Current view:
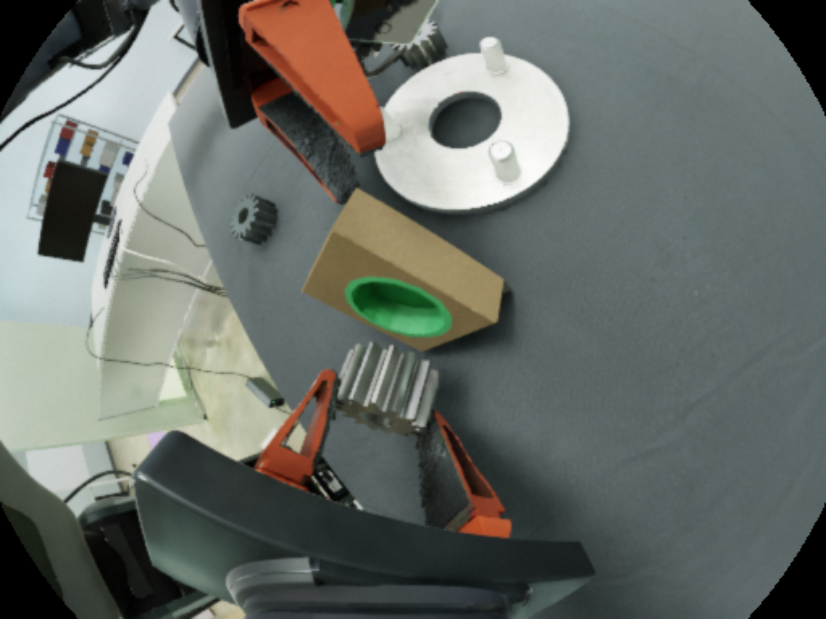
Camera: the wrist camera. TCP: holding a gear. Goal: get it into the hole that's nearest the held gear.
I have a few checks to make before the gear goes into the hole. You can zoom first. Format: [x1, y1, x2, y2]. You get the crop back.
[280, 270, 510, 500]
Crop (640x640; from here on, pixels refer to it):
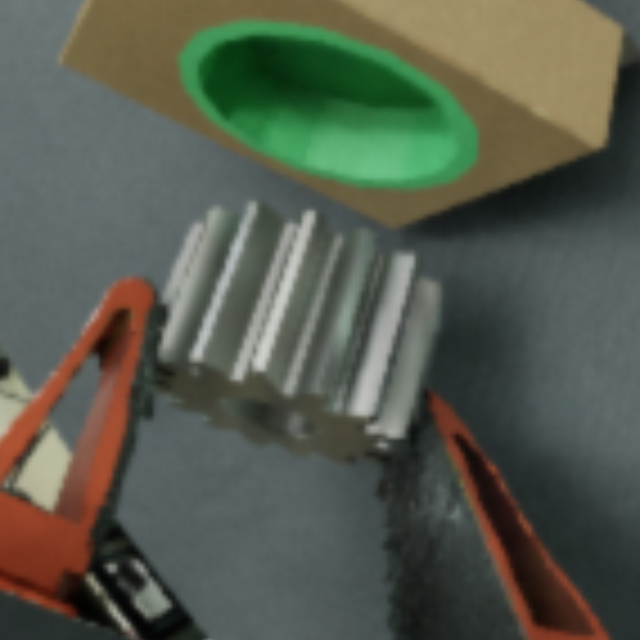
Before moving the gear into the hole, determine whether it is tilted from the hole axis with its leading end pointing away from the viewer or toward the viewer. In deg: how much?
8 deg away
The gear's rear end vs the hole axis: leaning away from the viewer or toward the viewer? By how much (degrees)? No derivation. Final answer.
8 deg toward
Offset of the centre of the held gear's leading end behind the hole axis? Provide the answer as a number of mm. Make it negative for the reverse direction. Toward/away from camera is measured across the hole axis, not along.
8.5
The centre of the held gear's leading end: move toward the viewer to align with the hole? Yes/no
Yes
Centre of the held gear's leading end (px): (316, 273)
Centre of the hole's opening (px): (325, 115)
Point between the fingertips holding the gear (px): (294, 348)
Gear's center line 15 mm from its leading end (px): (289, 357)
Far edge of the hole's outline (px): (310, 166)
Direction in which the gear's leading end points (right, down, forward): [0.25, -0.78, 0.58]
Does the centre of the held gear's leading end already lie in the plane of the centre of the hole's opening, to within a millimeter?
No
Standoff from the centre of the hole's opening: 23.2 mm
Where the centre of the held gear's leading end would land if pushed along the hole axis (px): (356, 149)
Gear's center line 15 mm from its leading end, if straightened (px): (288, 360)
